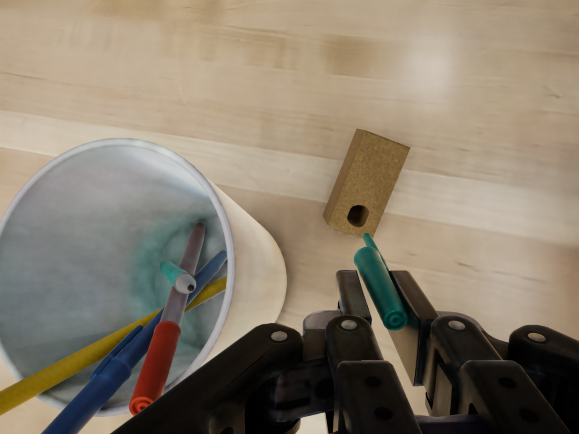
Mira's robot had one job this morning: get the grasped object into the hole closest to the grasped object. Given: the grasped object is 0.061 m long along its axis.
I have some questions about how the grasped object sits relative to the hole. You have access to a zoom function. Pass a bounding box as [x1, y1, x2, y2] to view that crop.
[300, 190, 400, 290]
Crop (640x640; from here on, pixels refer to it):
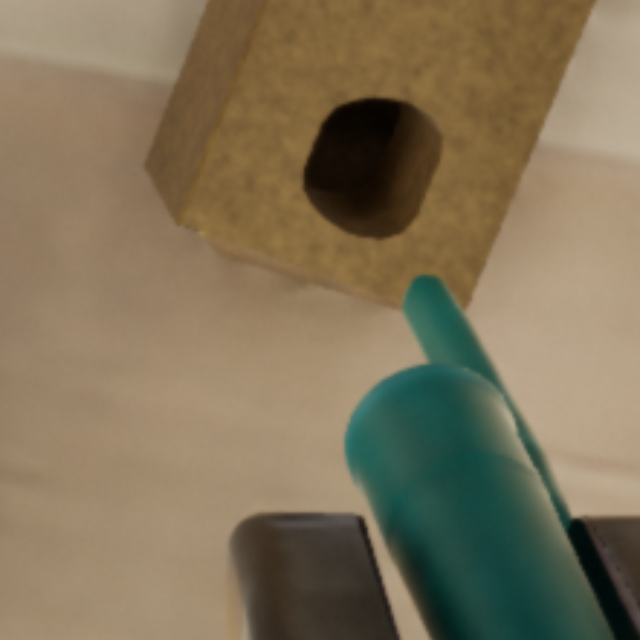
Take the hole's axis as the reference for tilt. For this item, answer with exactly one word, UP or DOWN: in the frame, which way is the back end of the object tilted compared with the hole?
DOWN
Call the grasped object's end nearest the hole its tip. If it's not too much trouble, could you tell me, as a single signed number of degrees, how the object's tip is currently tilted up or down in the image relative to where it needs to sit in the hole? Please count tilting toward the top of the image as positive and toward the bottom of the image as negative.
+10.7°
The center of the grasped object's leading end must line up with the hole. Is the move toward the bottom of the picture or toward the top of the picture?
up
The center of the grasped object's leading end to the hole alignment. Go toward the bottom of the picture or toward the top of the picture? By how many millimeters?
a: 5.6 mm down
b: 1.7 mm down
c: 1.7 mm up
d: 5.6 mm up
d
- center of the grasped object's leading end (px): (420,291)
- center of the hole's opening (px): (371,166)
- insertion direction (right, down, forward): [-0.05, -0.22, 0.97]
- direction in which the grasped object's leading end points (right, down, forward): [-0.06, -0.40, 0.92]
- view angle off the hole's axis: 16.7°
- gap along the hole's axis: 12.8 mm
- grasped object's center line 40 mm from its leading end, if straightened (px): (580,487)
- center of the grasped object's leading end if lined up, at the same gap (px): (409,208)
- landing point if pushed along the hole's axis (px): (381,244)
